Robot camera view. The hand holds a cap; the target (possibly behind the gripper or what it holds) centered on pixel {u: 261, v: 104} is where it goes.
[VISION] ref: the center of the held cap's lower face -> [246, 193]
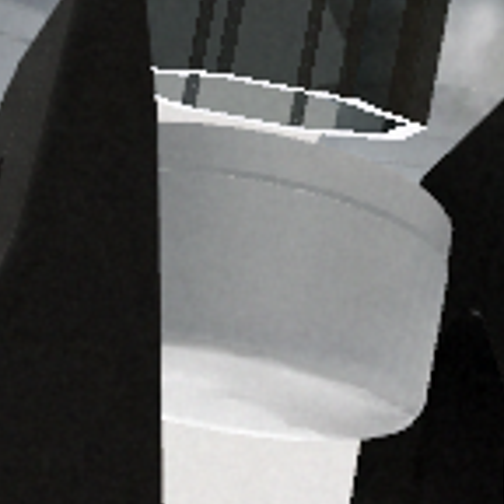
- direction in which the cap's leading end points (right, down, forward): [0.20, -0.94, 0.26]
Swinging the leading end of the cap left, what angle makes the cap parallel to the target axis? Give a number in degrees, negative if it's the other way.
0
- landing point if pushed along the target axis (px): [263, 101]
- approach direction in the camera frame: [0.19, -0.98, 0.05]
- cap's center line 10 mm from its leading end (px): [221, 330]
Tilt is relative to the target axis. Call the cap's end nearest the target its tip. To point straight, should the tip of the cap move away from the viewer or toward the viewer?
toward
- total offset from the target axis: 2 mm
